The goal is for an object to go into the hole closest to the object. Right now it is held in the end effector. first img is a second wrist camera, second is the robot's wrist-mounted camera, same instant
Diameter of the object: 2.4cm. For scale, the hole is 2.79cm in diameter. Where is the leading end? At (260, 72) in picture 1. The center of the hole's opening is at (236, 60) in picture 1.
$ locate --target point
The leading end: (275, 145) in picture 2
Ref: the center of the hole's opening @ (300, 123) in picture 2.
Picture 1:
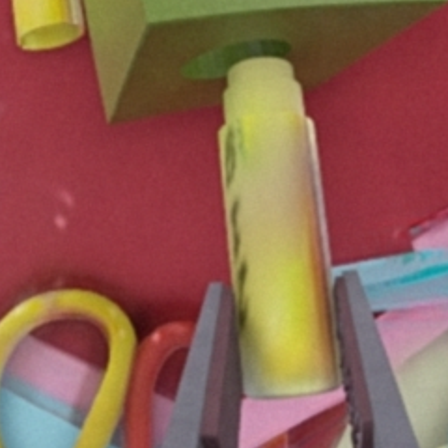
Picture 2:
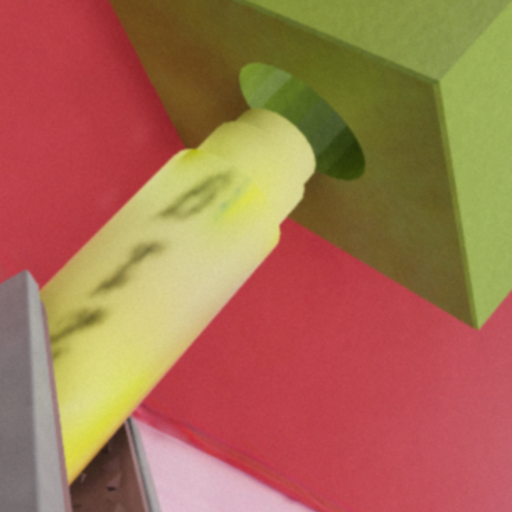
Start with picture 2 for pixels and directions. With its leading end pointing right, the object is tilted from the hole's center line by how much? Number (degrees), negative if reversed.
0
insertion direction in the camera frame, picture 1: [-0.24, -0.97, -0.08]
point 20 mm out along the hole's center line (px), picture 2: (225, 203)
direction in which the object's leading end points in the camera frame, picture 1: [-0.11, -0.99, 0.13]

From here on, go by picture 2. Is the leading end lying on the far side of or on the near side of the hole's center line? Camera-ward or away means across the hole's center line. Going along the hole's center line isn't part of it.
far side

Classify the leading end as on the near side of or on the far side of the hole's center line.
far side
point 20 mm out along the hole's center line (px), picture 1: (254, 136)
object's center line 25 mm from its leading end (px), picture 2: (194, 233)
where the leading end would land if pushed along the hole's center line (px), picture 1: (258, 64)
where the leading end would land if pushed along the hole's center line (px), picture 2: (283, 137)
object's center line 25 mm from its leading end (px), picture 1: (269, 161)

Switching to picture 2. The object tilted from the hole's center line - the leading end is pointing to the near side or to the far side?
far side

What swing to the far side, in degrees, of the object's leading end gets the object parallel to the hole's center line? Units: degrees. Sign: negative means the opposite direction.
-14
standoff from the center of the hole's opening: 2.3 mm

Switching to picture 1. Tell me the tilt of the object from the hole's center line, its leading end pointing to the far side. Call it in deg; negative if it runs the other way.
12

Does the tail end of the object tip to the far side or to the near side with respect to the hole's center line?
near side
